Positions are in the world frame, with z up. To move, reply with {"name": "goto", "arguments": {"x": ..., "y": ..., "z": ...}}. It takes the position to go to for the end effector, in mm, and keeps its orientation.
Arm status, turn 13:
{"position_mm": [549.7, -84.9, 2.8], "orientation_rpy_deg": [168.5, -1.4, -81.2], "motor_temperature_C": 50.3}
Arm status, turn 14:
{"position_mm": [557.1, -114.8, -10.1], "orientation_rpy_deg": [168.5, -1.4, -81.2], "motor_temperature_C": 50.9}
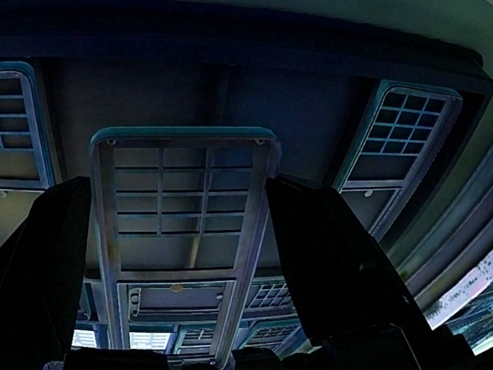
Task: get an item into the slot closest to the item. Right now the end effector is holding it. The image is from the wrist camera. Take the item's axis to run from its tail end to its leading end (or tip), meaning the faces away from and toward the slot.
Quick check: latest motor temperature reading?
50.9 C

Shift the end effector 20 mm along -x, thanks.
{"name": "goto", "arguments": {"x": 537.1, "y": -114.8, "z": -10.1}}
